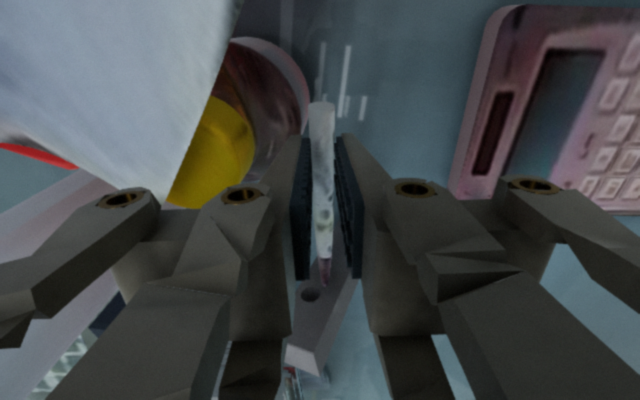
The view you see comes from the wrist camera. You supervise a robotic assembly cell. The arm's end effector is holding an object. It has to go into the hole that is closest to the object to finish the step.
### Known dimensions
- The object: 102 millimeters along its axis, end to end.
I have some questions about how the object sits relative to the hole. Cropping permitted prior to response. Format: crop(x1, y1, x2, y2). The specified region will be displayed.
crop(270, 240, 370, 340)
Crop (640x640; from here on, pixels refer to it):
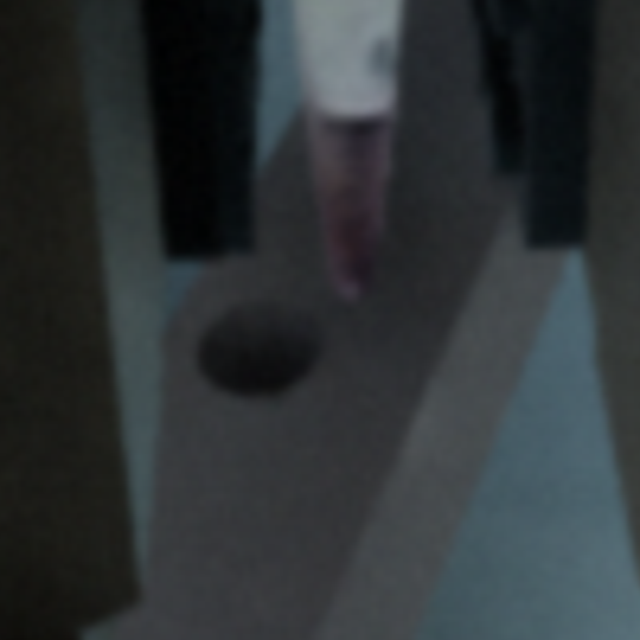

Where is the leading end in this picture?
(352, 281)

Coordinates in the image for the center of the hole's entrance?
(260, 346)

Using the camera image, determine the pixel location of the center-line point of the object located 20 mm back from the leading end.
(349, 138)

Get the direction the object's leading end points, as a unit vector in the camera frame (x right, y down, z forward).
[0.02, 0.78, 0.63]

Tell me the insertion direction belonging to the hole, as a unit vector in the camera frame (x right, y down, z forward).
[0.14, 0.84, 0.53]

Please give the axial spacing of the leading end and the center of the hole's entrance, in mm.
3.5

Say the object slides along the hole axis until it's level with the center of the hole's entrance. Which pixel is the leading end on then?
(357, 308)

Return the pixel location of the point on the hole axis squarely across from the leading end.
(253, 319)

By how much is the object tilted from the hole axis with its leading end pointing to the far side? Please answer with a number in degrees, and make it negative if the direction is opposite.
8

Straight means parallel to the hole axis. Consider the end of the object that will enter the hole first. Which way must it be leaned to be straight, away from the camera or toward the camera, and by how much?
Toward the camera, 8°

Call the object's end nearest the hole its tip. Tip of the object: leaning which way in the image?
Left

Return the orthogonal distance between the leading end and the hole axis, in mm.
9.3
